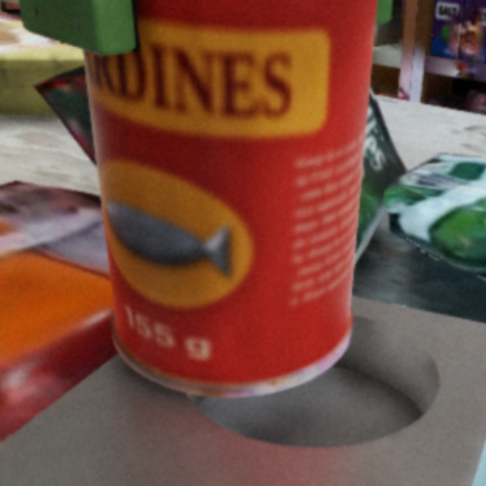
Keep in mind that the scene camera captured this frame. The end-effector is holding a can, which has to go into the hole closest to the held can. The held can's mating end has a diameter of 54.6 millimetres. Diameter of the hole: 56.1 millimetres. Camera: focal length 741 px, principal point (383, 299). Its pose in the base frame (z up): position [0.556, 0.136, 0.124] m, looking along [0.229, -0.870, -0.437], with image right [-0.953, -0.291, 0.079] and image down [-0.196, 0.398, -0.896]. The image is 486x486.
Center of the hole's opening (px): (313, 368)
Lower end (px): (236, 321)
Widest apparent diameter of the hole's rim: 257 px
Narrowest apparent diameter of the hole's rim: 137 px
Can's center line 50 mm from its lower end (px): (234, 113)
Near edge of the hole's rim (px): (319, 447)
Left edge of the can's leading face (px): (113, 319)
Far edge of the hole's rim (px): (309, 310)
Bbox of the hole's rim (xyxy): [182, 310, 439, 447]
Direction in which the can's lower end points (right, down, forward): [-0.10, 0.83, 0.54]
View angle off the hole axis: 58 degrees
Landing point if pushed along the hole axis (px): (236, 334)
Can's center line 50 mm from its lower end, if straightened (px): (234, 104)
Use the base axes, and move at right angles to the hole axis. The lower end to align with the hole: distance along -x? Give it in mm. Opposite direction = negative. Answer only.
22.2
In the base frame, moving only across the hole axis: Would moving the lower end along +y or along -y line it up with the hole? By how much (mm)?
+y, 6.6 mm
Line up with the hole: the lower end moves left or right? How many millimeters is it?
Right, 17.6 mm
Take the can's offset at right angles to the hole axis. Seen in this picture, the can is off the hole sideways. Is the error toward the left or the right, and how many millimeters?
Toward the left, 17.6 mm
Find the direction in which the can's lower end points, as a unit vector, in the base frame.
[0.06, -0.11, -0.99]
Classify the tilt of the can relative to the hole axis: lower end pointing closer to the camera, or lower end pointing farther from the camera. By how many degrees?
Farther, 7 degrees
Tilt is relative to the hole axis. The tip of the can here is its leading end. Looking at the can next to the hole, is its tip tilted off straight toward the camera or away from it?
Its tip is tilted off away from the camera.
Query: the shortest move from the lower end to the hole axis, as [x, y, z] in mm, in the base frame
[-22.2, 6.6, 0.0]
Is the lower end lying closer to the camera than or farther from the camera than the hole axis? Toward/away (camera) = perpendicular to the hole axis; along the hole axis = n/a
Farther
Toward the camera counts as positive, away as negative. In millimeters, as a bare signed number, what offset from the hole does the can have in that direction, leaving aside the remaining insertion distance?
-15.1
